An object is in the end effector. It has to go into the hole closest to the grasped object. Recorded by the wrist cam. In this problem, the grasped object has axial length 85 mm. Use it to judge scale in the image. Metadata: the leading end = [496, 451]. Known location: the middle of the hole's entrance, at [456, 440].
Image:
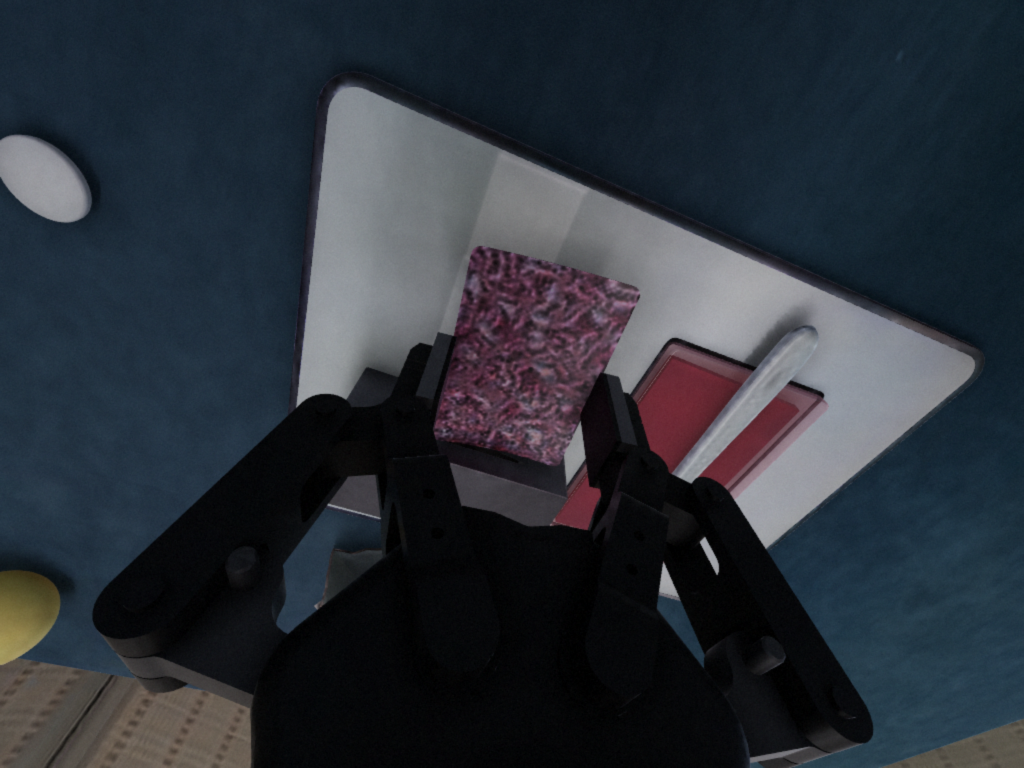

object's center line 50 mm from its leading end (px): [528, 357]
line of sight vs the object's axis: 45°
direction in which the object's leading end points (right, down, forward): [-0.26, 0.77, 0.58]
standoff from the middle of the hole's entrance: 3.3 mm
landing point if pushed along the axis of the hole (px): [493, 457]
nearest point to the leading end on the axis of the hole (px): [458, 435]
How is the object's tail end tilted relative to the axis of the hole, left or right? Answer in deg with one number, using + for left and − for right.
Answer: 5
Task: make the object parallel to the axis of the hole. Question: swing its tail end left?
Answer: no
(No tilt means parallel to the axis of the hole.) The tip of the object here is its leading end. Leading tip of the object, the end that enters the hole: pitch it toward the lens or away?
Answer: Toward the lens
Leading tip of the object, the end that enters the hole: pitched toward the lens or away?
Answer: Away
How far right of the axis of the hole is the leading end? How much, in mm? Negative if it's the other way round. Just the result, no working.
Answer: 17.3
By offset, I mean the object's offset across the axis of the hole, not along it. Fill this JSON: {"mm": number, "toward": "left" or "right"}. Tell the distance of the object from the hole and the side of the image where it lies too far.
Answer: {"mm": 17.3, "toward": "right"}
